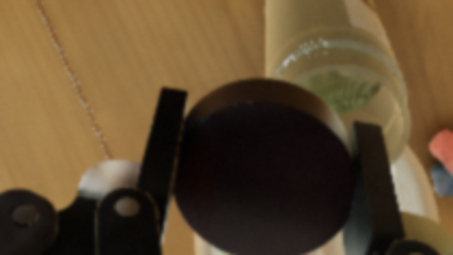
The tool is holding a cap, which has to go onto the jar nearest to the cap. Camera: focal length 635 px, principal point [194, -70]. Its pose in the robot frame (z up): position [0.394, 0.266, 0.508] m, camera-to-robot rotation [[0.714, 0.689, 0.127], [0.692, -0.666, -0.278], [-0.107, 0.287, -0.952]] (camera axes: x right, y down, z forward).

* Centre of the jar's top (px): [339, 125]
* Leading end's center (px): [262, 155]
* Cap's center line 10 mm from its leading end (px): [262, 181]
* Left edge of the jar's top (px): [270, 129]
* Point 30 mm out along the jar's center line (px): [354, 199]
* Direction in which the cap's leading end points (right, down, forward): [0.10, -0.27, 0.96]
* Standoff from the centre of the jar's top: 19 mm
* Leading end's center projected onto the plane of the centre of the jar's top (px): [262, 113]
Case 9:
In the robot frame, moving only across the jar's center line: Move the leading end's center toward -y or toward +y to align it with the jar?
+y
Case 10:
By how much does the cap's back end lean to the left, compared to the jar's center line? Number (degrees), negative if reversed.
0
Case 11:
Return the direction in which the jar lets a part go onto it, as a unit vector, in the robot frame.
[0.00, 0.00, -1.00]
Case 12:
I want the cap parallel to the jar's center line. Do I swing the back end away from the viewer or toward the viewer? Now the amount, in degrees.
Away, 1 deg
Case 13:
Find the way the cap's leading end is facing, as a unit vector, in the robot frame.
[0.01, -0.01, -1.00]
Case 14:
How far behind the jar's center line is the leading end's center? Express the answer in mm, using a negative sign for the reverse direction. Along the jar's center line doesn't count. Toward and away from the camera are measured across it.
-5
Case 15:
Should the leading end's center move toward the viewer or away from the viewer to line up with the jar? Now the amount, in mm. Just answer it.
Away, 5 mm
